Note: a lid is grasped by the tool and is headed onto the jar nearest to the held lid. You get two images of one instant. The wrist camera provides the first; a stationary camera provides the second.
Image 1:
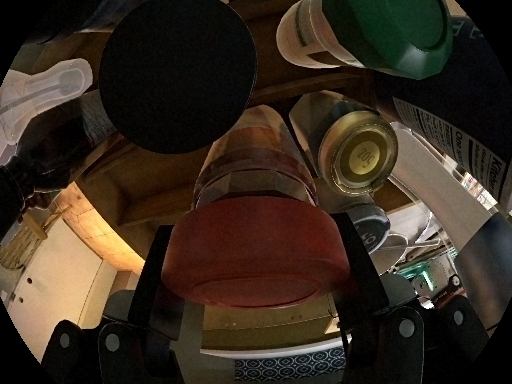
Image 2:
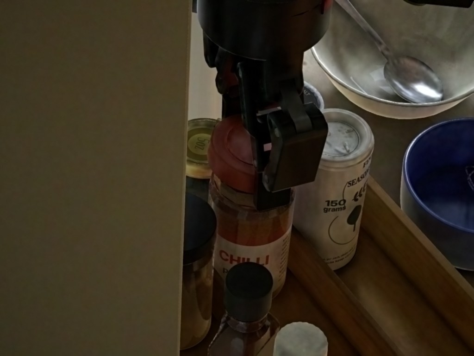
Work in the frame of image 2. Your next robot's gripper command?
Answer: Swing the lid's rear end 8 degrees left and 3 degrees closer to the camera, pivoting on its leading end. Shift the lid 2 mm right and 1 mm farther from the camera. Then slide it straight on.
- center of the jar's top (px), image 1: x=256, y=244
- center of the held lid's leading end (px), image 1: x=255, y=252
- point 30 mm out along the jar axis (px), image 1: x=259, y=328
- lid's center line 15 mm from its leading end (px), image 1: x=257, y=296
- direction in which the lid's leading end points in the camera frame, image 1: [-0.03, -0.71, 0.70]
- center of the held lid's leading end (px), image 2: x=251, y=160
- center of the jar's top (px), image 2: x=254, y=165
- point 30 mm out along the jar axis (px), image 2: x=257, y=131
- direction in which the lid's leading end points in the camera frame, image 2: [-0.18, 0.69, 0.70]
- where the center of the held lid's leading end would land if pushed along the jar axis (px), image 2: x=251, y=166
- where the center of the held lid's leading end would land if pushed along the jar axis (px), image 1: x=255, y=240
